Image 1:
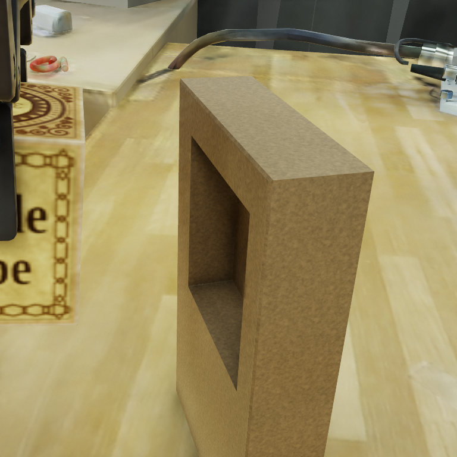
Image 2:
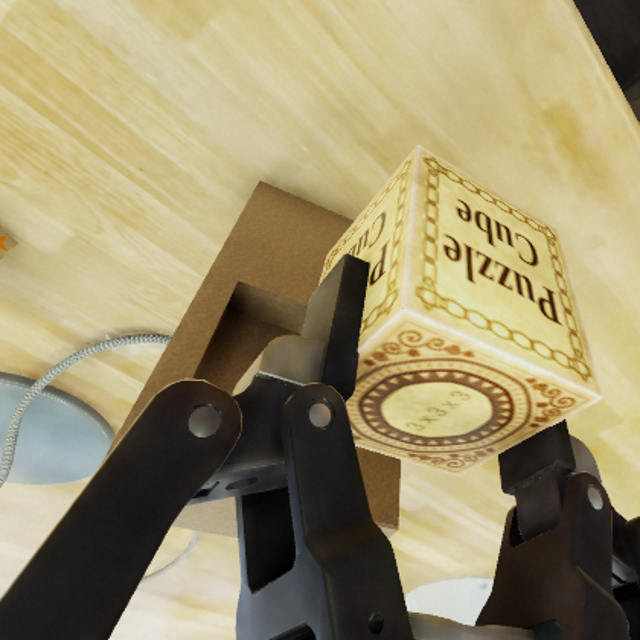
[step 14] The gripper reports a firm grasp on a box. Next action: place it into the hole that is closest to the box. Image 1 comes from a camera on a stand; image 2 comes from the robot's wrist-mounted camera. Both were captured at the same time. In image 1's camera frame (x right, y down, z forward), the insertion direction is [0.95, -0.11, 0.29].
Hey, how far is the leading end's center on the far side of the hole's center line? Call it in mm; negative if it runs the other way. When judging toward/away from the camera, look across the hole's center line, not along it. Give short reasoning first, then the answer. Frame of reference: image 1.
Image 1: leading end at [80, 199], hole at [212, 257]
Image 2: leading end at [387, 357], hole at [290, 366]
Let g be the gap along the axis, d the offset away from image 1's camera, and s the offset downward in image 1
s ≈ -23.6 mm
In image 1 it looks 40.9 mm out along the axis: 0.96 g + 0.26 d + 0.02 s = 40.9
In image 2 it looks 25.0 mm across the axis (right is positive): 0.72 d - 0.7 s = 25.0
Solving: g = 39.9 mm, d = 11.8 mm
Answer: 11.8
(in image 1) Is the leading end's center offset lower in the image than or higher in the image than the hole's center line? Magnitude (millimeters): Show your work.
Leading end at [80, 199], hole at [212, 257]
Gap along the axis ≈ 39.6 mm
Pushed straight in, it lands at [196, 188]
Its miss has a component of 69.6 px toward the top of the picture
Scale that way ≈ 2.95 px/mm
Offset = 69.6 / 2.95 = 23.6 mm
Answer: Higher, 23.6 mm
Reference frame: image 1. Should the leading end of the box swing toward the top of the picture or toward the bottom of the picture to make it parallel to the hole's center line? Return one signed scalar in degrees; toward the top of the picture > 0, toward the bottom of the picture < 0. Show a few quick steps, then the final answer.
Leading end at [80, 199]
10 mm back along its center line: [48, 198]
If it were straight, that would be at [48, 202]
The difference has a component of 4.1 px toward the top of the picture
At about 3.08 px/mm, that's 4.1 / 3.08 = 1.3 mm
Its tail end leans asin(1.3 / 10) = 7° that way, so its leading end points toward the bottom of the picture
Answer: 7
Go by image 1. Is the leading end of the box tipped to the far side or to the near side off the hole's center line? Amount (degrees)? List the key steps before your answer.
If it were straight, the box would be seen about 86° from end-on
It's seen about 89° from end-on
Its tail end leans 89 - 86 = 3° to the far side, so its leading end points to the near side
Answer: Near side, 3 degrees
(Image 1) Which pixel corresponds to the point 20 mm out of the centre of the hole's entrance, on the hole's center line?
[153, 264]
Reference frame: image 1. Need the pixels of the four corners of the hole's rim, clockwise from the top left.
[191, 135], [249, 213], [236, 391], [188, 286]
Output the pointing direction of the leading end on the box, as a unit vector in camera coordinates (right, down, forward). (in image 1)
[0.97, 0.03, 0.26]
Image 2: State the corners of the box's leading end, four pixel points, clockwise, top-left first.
[326, 254], [455, 314], [458, 477], [280, 423]
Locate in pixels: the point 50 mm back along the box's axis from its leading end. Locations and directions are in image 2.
[483, 274]
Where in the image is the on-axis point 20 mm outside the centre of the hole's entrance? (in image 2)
[310, 335]
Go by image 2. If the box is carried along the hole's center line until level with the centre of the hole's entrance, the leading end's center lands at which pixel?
[338, 418]
